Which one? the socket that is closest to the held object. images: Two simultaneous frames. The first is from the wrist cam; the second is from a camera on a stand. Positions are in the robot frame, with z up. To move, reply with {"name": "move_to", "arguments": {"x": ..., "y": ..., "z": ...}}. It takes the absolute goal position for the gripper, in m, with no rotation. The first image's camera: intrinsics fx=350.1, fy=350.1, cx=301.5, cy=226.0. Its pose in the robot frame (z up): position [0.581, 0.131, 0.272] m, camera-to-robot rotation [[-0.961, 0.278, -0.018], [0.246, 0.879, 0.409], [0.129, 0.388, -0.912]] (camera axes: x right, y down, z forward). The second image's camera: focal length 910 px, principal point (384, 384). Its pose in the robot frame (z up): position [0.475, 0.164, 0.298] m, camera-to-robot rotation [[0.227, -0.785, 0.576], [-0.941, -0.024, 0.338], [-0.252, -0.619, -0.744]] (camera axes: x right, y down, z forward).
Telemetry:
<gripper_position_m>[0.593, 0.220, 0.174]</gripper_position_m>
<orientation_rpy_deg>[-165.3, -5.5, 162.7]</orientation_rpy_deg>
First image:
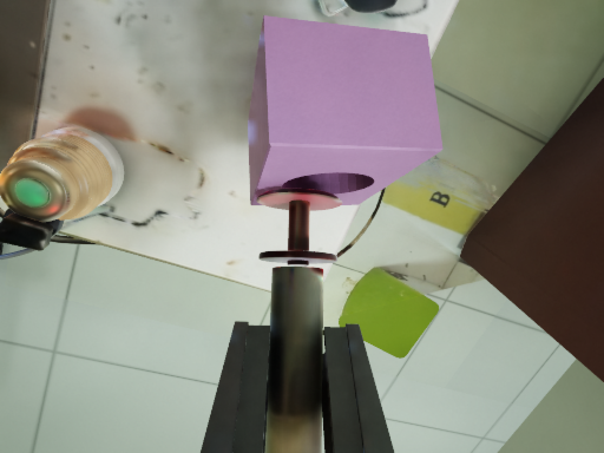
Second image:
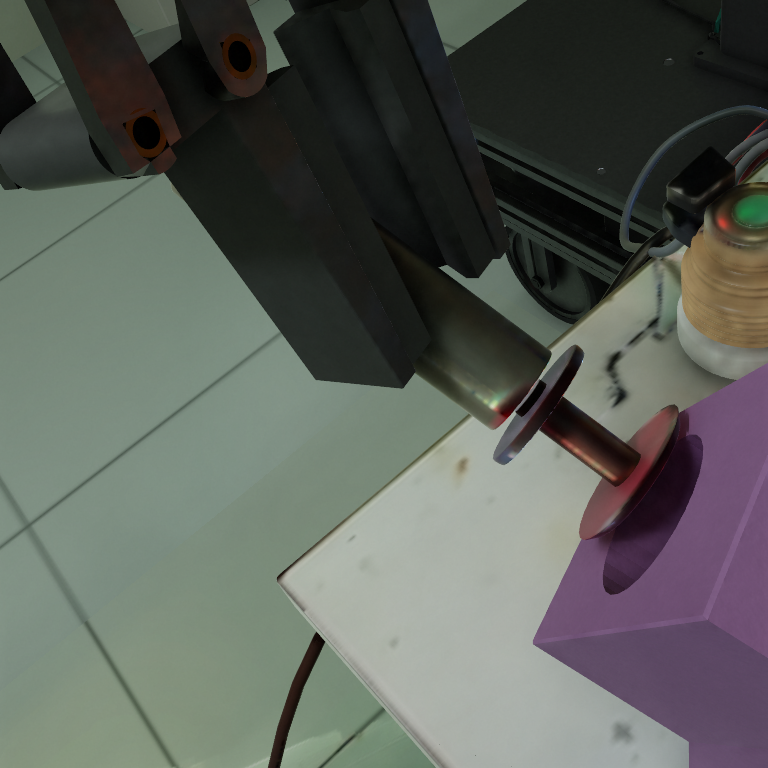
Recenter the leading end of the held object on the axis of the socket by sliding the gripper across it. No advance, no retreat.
{"name": "move_to", "arguments": {"x": 0.582, "y": 0.218, "z": 0.181}}
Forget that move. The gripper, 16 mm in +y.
{"name": "move_to", "arguments": {"x": 0.593, "y": 0.236, "z": 0.174}}
